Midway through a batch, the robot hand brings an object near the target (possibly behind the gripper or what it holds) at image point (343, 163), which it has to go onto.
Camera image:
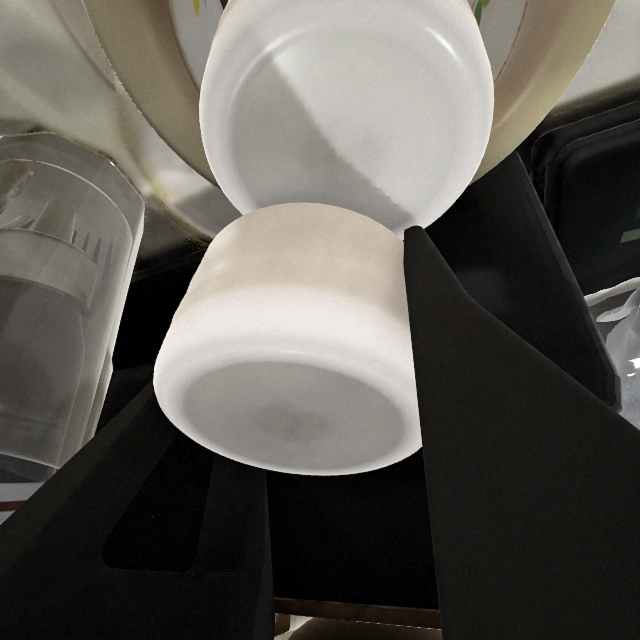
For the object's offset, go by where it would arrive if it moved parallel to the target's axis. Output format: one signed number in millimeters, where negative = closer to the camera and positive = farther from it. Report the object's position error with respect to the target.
31.5

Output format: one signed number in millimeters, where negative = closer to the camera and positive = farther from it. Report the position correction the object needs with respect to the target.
-31.5

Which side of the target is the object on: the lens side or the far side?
the far side

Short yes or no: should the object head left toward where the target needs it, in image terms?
No

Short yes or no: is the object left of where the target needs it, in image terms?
Yes

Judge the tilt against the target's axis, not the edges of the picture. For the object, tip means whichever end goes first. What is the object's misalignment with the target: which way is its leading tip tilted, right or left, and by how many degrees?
Right, 4 degrees

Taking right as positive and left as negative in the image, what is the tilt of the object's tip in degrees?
4°

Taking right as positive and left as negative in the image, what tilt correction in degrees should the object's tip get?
-4°

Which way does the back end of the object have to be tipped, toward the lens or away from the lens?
Away from the lens
